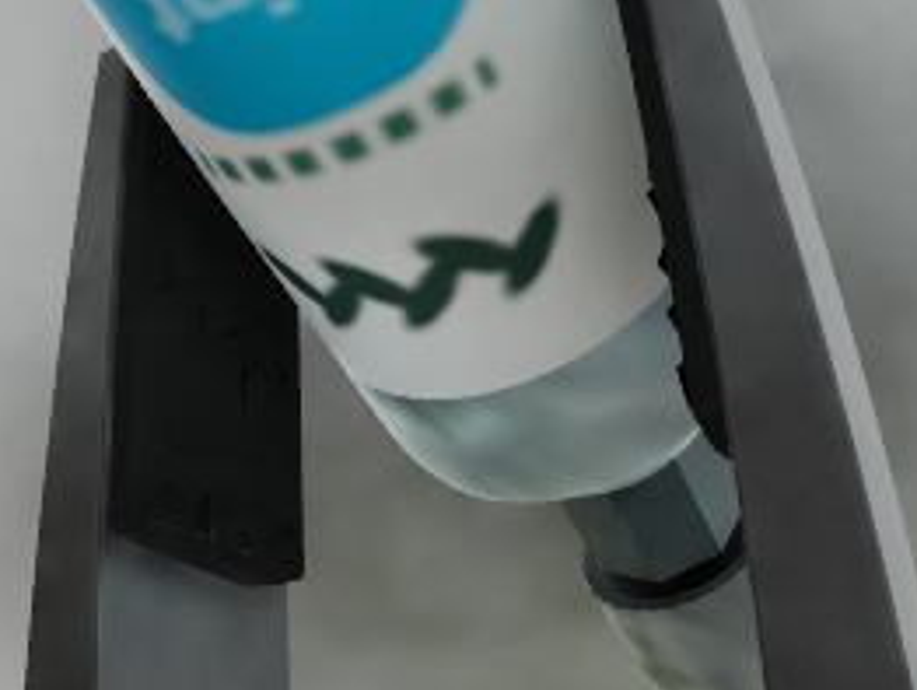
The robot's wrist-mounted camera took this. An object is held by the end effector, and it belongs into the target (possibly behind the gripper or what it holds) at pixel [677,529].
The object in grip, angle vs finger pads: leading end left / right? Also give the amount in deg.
Right, 0.3°

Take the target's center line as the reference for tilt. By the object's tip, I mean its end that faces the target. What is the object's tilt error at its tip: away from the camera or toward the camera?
The tip is off by 8.4° away from the camera.

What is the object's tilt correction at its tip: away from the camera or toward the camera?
The tip needs 8.4° toward the camera.

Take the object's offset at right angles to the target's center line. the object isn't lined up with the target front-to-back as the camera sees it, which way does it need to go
back, away from the camera

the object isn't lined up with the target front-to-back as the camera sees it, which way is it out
forward, toward the camera

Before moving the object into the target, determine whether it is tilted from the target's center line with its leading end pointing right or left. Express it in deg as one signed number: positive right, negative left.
-0.4

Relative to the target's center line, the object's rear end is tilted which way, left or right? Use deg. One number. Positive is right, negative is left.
0.4
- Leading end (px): (666,512)
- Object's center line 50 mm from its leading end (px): (484,188)
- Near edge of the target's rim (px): (707,582)
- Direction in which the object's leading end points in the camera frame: [0.47, 0.80, 0.38]
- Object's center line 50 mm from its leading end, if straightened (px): (464,160)
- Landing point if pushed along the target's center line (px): (680,537)
